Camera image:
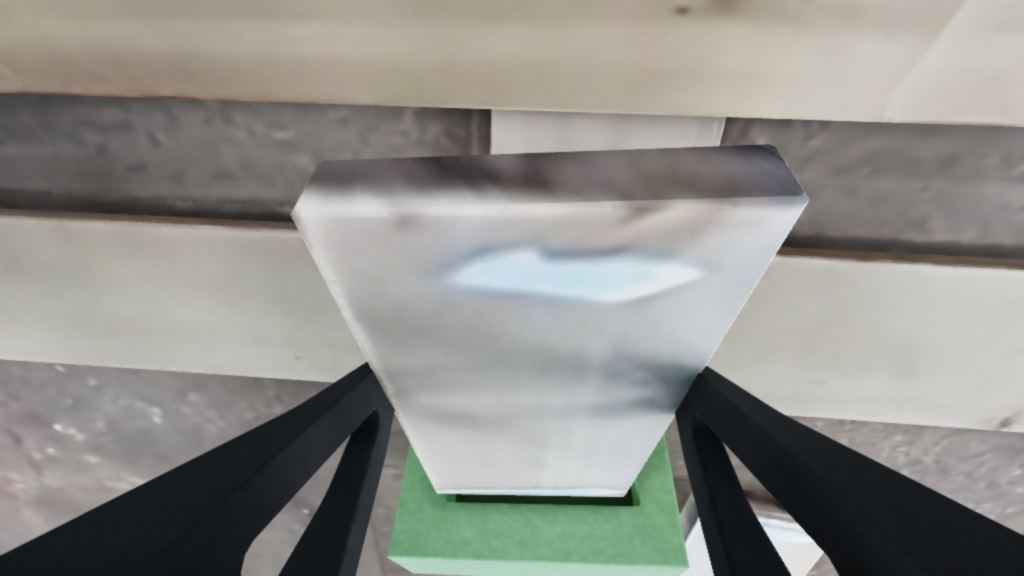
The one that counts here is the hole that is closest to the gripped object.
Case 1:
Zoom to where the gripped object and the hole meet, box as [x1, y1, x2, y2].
[260, 16, 820, 576]
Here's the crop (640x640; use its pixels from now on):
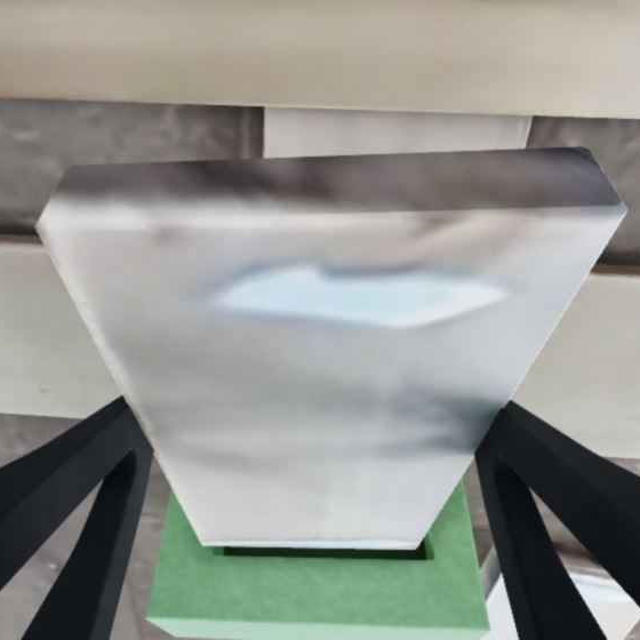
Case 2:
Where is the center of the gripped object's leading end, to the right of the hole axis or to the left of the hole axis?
Left
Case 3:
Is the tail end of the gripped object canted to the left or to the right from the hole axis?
Right
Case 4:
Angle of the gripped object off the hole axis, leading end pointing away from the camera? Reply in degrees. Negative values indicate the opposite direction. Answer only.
+1.3
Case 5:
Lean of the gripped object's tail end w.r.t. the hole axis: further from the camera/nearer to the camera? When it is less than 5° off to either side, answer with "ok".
ok
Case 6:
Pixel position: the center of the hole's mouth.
(321, 531)
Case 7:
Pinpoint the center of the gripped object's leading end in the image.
(307, 527)
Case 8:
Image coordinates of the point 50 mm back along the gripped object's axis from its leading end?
(306, 475)
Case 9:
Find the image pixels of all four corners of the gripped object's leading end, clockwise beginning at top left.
(206, 505), (409, 509), (414, 551), (200, 546)
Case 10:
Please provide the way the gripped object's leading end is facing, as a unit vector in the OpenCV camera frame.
[0.03, 0.64, 0.77]
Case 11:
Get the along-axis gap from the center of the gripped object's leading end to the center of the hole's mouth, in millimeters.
5.1 mm
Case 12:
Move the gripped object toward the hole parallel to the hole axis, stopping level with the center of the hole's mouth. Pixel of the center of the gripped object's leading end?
(307, 532)
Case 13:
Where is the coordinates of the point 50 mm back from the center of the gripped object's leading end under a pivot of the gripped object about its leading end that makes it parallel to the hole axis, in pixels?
(296, 473)
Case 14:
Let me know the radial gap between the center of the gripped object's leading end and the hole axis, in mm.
5.1 mm
